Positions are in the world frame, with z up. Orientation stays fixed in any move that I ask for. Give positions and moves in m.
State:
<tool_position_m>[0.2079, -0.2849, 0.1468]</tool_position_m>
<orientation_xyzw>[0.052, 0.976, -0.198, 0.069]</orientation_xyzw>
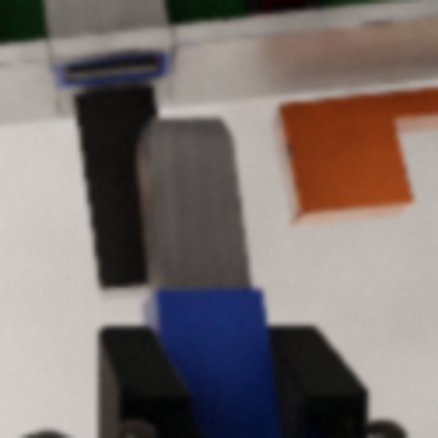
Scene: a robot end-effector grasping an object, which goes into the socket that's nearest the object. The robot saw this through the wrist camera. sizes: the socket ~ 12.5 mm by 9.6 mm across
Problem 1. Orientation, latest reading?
[0.052, 0.976, -0.198, 0.069]
